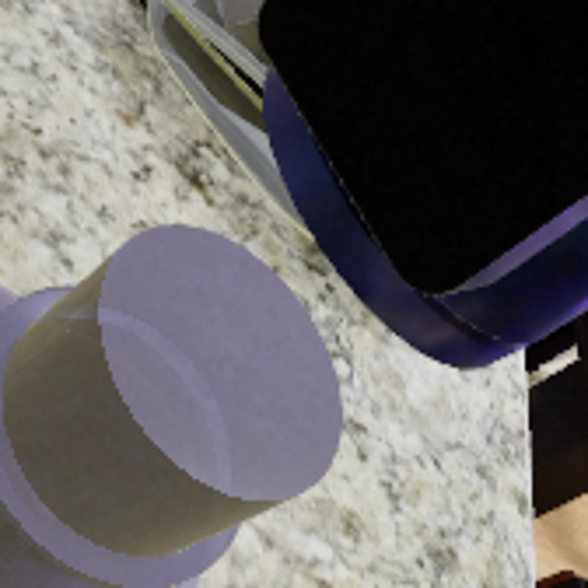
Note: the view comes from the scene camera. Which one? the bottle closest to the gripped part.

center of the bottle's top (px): (231, 356)
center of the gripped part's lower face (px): (395, 202)
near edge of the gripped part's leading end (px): (322, 253)
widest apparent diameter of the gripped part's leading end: 374 px
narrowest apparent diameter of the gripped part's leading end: 150 px
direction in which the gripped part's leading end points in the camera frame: [-0.72, 0.57, 0.40]
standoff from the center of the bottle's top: 16.7 mm
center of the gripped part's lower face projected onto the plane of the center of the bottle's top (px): (263, 301)
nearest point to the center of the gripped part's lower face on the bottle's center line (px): (372, 256)

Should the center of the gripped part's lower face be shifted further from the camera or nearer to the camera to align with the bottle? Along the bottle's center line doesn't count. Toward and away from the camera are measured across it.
nearer

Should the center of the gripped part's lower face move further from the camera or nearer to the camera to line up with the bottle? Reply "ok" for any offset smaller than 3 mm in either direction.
nearer

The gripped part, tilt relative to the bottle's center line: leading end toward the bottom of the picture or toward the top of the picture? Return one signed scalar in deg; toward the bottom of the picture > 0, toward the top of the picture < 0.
-2

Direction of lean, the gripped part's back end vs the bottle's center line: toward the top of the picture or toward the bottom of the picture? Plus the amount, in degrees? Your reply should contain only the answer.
down, 2°

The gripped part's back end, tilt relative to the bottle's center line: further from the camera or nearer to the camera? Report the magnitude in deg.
further, 4°

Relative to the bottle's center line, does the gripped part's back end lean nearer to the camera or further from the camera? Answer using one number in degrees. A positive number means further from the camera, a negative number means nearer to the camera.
4

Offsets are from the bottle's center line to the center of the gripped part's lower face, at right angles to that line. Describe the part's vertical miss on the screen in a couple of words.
Too far up

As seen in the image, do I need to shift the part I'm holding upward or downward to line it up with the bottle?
downward
